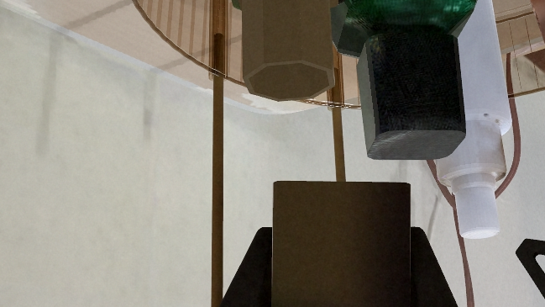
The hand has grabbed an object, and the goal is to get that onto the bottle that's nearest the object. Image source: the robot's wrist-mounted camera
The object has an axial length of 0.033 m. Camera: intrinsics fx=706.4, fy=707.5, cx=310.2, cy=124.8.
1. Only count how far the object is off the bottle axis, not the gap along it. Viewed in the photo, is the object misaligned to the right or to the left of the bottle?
Right
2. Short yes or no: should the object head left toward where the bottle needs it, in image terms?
Yes
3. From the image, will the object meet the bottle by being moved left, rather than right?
Yes
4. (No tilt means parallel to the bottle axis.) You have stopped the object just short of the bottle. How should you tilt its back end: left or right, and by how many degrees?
Right, 4°
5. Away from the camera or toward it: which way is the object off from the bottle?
toward
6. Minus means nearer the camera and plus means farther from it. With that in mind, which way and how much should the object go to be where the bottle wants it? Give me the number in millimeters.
+8.5 mm
